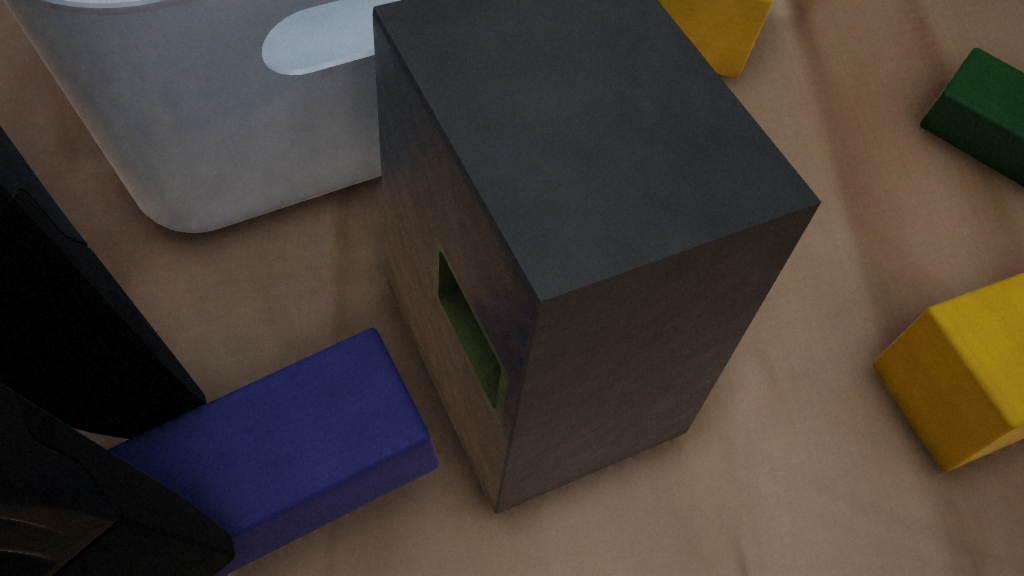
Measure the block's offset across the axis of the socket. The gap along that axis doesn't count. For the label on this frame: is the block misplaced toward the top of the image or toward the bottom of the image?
Bottom
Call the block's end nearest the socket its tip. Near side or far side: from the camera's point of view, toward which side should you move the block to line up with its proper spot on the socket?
Near side
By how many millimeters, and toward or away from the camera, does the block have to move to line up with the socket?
10 mm toward the camera.
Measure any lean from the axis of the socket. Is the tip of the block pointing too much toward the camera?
Yes
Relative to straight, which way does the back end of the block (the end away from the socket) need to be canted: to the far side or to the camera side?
Camera side
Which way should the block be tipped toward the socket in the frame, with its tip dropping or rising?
dropping
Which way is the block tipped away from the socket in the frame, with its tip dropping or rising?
rising
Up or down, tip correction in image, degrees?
Down 5.6°
